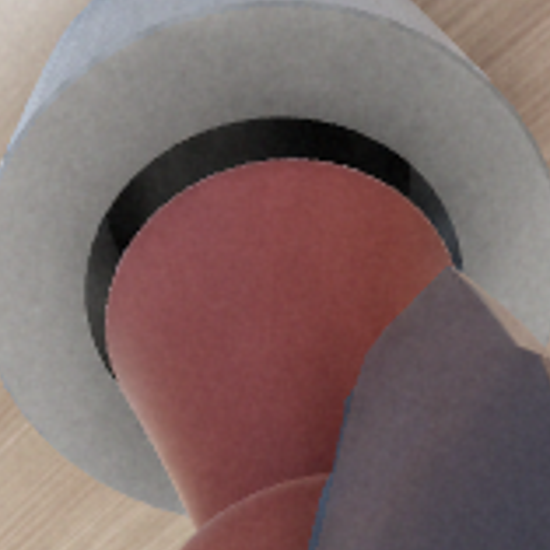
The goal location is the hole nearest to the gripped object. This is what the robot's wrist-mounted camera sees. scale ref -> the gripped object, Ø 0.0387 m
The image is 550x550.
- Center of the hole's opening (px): [276, 298]
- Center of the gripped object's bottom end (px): [283, 316]
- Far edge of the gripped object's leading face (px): [306, 452]
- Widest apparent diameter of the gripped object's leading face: 346 px
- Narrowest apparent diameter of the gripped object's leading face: 298 px
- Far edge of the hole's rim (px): [302, 448]
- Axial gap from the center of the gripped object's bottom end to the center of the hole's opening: 4.1 mm
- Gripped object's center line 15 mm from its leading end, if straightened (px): [296, 390]
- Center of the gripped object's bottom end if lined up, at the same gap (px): [279, 315]
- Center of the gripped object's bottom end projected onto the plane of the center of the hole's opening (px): [280, 299]
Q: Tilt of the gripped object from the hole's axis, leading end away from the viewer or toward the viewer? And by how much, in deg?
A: 0.7° toward
